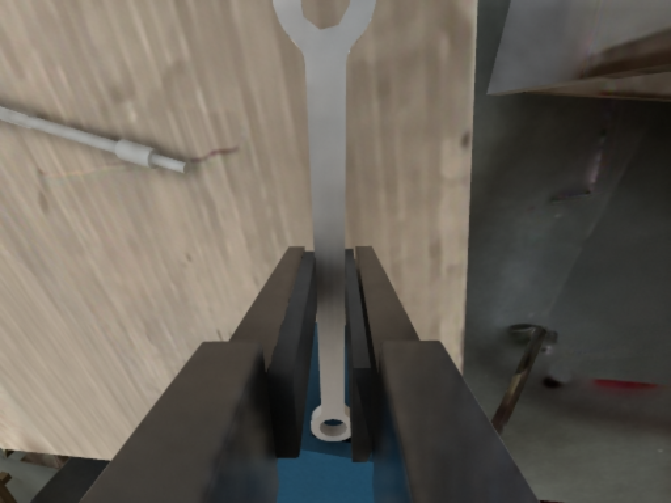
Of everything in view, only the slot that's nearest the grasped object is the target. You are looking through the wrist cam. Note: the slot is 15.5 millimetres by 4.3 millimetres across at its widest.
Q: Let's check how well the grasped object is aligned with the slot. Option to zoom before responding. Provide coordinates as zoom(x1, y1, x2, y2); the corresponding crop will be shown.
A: zoom(250, 330, 410, 490)
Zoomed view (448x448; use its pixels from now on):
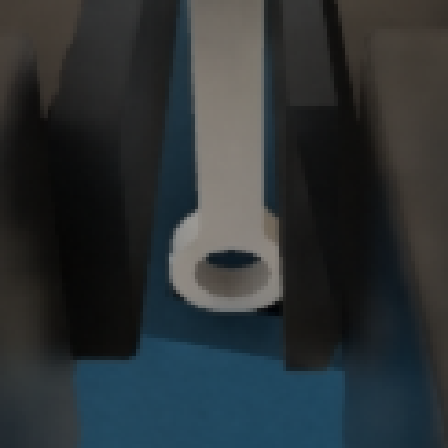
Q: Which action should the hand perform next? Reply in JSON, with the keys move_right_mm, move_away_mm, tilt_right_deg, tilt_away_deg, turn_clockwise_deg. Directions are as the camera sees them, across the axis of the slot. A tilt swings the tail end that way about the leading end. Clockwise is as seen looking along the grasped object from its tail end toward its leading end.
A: {"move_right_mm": -0.7, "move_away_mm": 2.8, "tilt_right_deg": 1, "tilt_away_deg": 1, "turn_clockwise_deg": 9}
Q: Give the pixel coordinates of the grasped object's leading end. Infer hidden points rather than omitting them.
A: [233, 297]
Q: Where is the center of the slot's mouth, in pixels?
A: [228, 290]
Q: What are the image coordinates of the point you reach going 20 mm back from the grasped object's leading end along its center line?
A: [230, 188]
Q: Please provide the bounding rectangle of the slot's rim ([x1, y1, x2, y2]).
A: [165, 264, 290, 317]
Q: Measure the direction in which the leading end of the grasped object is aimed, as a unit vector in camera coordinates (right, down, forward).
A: [0.01, 0.90, 0.44]
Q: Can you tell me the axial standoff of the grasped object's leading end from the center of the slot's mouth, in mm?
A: 2.8
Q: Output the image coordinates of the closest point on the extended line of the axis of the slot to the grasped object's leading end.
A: [228, 276]
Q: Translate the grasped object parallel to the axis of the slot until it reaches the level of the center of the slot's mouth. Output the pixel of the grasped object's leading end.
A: [233, 311]
